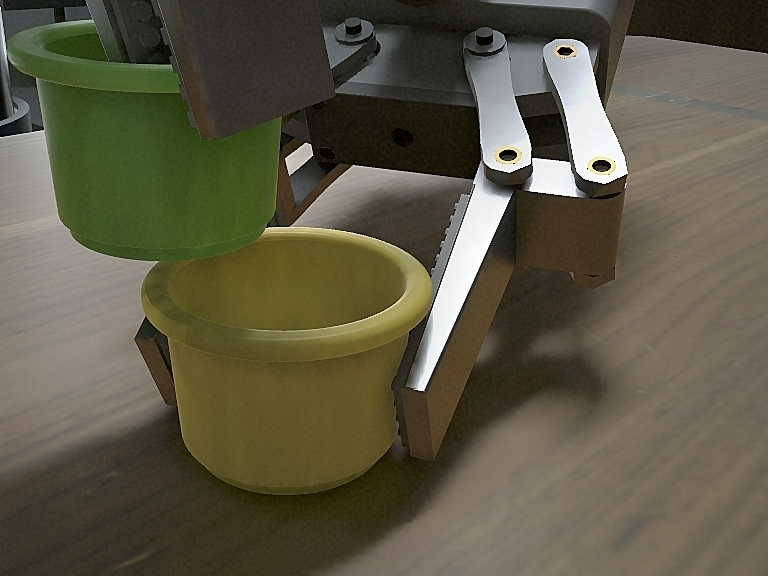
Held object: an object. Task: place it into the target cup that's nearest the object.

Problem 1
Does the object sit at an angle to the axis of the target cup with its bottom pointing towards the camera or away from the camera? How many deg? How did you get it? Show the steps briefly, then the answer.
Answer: If it were straight, the object would be seen about 70° from end-on
It's seen about 69° from end-on
Its tail end leans 70 - 69 = 1° towards the camera, so its bottom points away from the camera
So: away, 1 deg
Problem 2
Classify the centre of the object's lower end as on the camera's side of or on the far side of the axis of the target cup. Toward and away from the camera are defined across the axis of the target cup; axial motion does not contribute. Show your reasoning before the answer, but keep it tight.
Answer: Bottom at (170, 224), target cup at (288, 276)
Gap along the axis ≈ 8.5 mm
Pushed straight in, it lands at (173, 265)
Its miss has a component of 14.2 px away from the camera
Scale that way ≈ 2.02 px/mm
Offset = 14.2 / 2.02 = 7.0 mm
So: far side
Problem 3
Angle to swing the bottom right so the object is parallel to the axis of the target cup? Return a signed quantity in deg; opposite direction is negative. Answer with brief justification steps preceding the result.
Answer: Bottom at (170, 224)
20 mm back along its center line: (165, 120)
If it were straight, that would be at (163, 120)
The difference has a component of 2.1 px right
At about 5.68 px/mm, that's 2.1 / 5.68 = 0.4 mm
Its tail end leans asin(0.4 / 20) = 1° that way, so its bottom points left
So: 1
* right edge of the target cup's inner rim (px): (405, 271)
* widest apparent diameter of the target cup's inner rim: 238 px
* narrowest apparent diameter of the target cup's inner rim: 94 px
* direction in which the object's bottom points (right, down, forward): [-0.06, 0.91, 0.42]
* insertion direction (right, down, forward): [-0.03, 0.91, 0.40]
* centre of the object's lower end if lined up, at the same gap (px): (288, 234)
